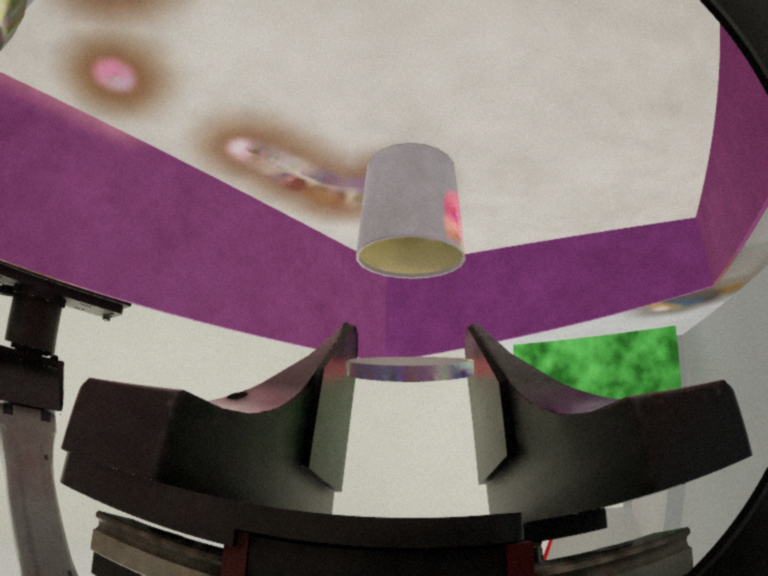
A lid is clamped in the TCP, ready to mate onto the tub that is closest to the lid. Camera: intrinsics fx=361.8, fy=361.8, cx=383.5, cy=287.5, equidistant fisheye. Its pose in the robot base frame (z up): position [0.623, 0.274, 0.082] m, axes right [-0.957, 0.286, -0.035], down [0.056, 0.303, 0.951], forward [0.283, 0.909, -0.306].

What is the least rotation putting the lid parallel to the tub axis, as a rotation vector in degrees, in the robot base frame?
[10, -1, 0]
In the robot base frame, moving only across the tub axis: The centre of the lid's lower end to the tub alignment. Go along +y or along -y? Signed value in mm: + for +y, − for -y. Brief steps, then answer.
Move right ≈ -0.1 mm, along [-0.97, 0.22, 0.00]
Move farther from the camera ≈ 0.0 mm, along [0.22, 0.97, 0.00]
y: -0.1 × 0.22 + 0.0 × 0.97 = 0.0 mm
Answer: 0.0
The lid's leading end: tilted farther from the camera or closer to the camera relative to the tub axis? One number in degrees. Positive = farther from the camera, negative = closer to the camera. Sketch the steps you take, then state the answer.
If it were straight, the lid would be seen about 84° from end-on
It's seen about 94° from end-on
Its tail end leans 94 - 84 = 10° farther from the camera, so its leading end points closer to the camera
Answer: -10
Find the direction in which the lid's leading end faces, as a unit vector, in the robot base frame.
[-0.02, -0.18, -0.98]
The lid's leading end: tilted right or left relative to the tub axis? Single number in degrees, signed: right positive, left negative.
-1
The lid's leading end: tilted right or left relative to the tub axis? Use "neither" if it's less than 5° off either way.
neither
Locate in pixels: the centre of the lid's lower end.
(409, 360)
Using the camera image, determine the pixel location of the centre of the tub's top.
(410, 260)
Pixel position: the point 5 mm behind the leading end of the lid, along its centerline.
(409, 373)
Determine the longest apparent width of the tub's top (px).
70 px
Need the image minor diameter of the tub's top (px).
27 px
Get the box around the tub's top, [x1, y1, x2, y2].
[375, 245, 445, 272]
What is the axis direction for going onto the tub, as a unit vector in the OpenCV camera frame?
[0.03, -0.95, 0.31]
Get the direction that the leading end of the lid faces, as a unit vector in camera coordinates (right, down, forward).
[0.00, -0.99, 0.13]
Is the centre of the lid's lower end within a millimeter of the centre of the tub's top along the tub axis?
No
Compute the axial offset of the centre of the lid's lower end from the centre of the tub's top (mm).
39.9 mm
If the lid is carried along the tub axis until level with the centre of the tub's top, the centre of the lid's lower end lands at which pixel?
(411, 260)
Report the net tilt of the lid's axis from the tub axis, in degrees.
11°
